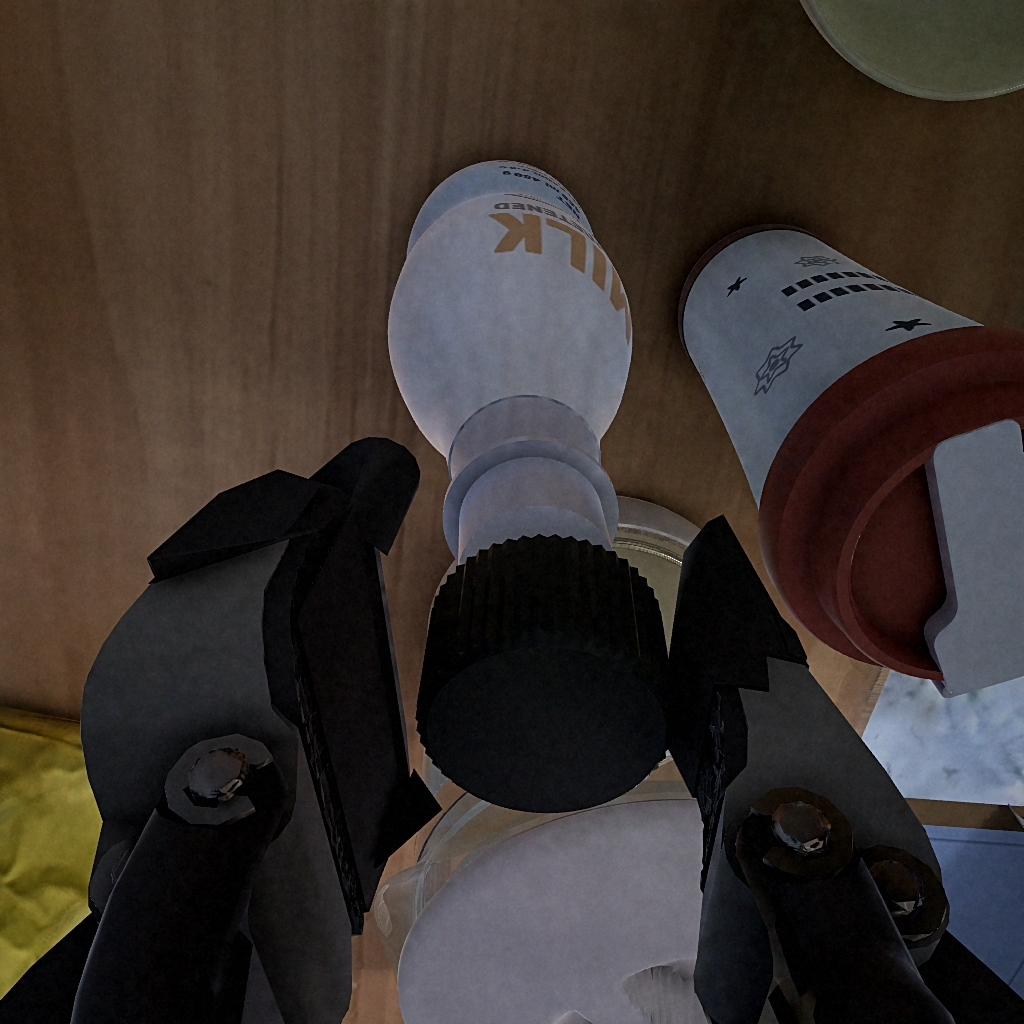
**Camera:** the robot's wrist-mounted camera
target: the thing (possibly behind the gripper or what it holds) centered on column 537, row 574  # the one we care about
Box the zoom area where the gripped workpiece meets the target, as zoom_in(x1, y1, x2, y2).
zoom_in(390, 330, 850, 790)
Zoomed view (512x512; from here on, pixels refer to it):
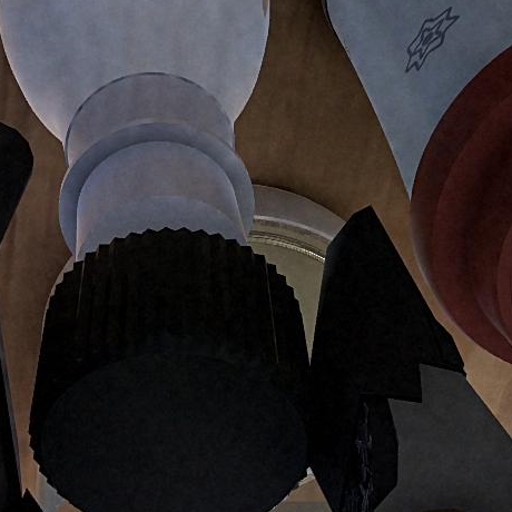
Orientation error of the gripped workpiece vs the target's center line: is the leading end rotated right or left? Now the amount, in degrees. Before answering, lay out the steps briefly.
Leading end at (173, 330)
10 mm back along its center line: (173, 388)
If it were straight, that would be at (179, 383)
The difference has a component of 6.8 px left
At about 8.76 px/mm, that's 6.8 / 8.76 = 0.8 mm
Its tail end leans asin(0.8 / 10) = 5° that way, so its leading end points right
Answer: right, 5°
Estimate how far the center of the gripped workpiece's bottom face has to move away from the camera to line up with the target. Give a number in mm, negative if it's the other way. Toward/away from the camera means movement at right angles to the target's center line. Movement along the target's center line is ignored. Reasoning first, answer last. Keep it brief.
Leading end at (173, 330), target at (163, 272)
Gap along the axis ≈ 25.2 mm
Pushed straight on, it lands at (161, 226)
Its miss has a component of 46.2 px closer to the camera
Scale that way ≈ 5.81 px/mm
Offset = 46.2 / 5.81 = 8.0 mm
Answer: 8.0
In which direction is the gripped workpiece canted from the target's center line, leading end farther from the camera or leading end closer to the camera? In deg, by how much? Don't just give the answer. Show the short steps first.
If it were straight, the gripped workpiece would be seen about 37° from end-on
It's seen about 41° from end-on
Its tail end leans 41 - 37 = 4° farther from the camera, so its leading end points closer to the camera
Answer: closer, 4°
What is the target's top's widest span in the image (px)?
176 px
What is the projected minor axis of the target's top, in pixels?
147 px
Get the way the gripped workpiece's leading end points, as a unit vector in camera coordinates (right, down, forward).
[0.03, -0.56, 0.83]
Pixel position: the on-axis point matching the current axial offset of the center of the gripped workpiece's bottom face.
(176, 381)
